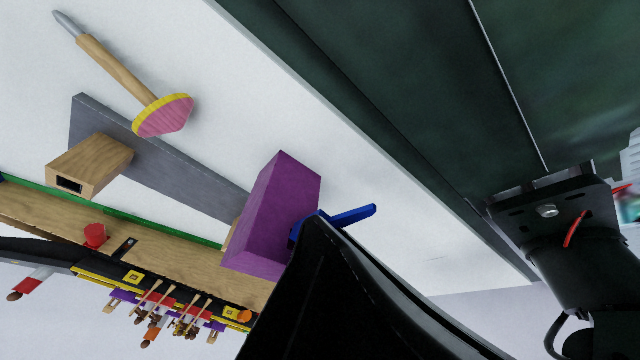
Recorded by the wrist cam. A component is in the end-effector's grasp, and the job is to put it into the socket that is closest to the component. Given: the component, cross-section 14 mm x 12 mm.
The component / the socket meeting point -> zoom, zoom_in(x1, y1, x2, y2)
zoom_in(270, 170, 370, 270)
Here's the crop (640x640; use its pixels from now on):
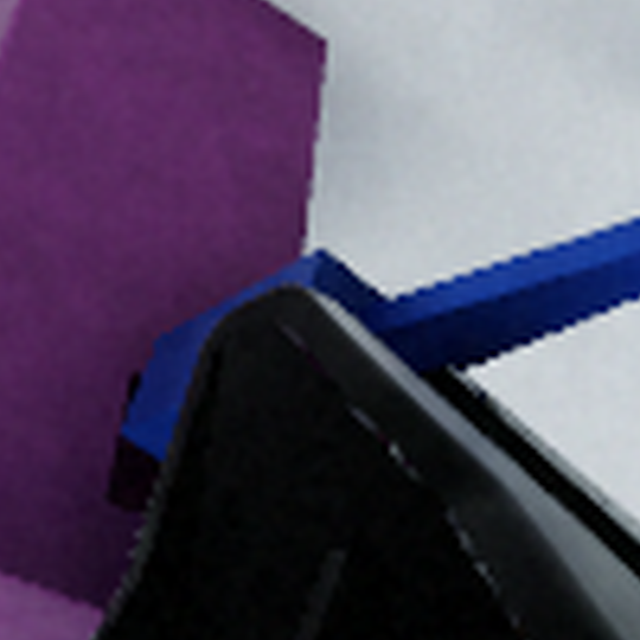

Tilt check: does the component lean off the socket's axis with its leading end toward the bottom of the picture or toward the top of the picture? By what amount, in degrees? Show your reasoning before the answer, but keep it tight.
Leading end at x=189, y=419
50 mm back along its center line: x=557, y=245
If it were straight, that would be at x=554, y=232
The difference has a component of 12.5 px toward the bottom of the picture
At about 12.76 px/mm, that's 12.5 / 12.76 = 1.0 mm
Its tail end leans asin(1.0 / 50) = 1° that way, so its leading end points toward the top of the picture
Final answer: Up, 1°

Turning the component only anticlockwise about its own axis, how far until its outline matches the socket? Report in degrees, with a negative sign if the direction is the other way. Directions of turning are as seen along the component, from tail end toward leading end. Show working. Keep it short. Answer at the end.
Across its leading end, its midline runs from x=138, y=383 to x=239, y=453
Matched to the socket, that would run from x=135, y=394 to x=241, y=442
So it's rolled about 10° clockwise
Final answer: +10

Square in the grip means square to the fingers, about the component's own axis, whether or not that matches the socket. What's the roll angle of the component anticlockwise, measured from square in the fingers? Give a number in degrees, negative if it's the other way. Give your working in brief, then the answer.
Across its leading end, its midline runs from x=138, y=383 to x=239, y=453
Square in the fingers, that would run from x=135, y=395 to x=241, y=442
So it's rolled about 11° clockwise
Final answer: -11

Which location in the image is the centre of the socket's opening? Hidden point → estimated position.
x=182, y=461

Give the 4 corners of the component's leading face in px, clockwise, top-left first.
x=157, y=336, x=254, y=405, x=223, y=504, x=118, y=434

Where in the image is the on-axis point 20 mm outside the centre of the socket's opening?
x=303, y=403

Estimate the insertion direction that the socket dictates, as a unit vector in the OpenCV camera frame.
[-0.65, 0.47, 0.59]

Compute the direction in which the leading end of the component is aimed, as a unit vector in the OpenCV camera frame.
[-0.65, 0.46, 0.61]

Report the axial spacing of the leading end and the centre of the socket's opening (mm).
3.9 mm

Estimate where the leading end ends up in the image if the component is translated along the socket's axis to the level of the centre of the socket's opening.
x=168, y=430

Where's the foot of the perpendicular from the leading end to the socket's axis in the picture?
x=204, y=450

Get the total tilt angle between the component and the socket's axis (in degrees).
1°
